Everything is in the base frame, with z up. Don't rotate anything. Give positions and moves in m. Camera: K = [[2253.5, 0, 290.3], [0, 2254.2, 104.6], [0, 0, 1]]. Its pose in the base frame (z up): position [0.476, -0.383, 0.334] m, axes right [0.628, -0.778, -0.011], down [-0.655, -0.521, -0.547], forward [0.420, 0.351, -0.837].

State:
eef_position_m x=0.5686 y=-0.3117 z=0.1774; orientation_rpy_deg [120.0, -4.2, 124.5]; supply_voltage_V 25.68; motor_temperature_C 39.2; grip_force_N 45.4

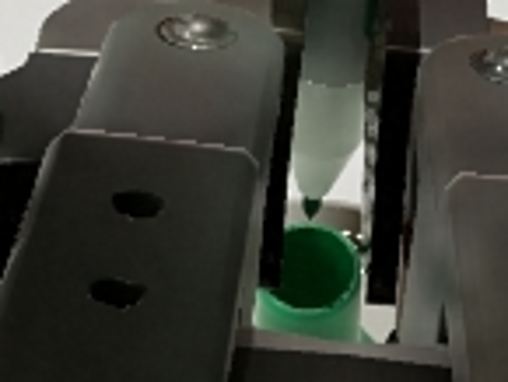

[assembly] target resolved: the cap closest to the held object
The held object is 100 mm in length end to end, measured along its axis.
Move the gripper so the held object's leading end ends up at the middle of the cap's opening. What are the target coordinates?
x=0.5667 y=-0.3130 z=0.1720
